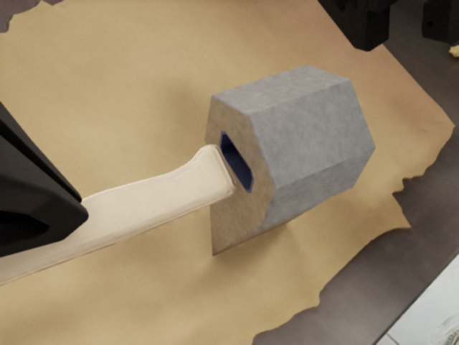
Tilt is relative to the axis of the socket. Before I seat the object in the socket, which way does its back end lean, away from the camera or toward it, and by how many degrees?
Away from the camera, by 4.2 degrees.
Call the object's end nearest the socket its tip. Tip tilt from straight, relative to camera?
4.2° toward the camera.
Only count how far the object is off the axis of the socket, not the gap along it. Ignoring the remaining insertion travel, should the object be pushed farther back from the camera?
Yes.
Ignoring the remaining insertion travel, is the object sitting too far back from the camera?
No.
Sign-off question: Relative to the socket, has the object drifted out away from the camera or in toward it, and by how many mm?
In toward the camera, 1.7 mm
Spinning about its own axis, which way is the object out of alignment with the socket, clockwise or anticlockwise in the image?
It's out clockwise.
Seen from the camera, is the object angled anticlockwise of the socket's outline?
No
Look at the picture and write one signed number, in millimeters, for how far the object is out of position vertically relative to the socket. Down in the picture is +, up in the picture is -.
+1.1 mm
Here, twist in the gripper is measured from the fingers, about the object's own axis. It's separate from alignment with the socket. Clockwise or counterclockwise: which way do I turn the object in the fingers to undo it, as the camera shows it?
counterclockwise
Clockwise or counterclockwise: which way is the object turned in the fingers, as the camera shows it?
clockwise
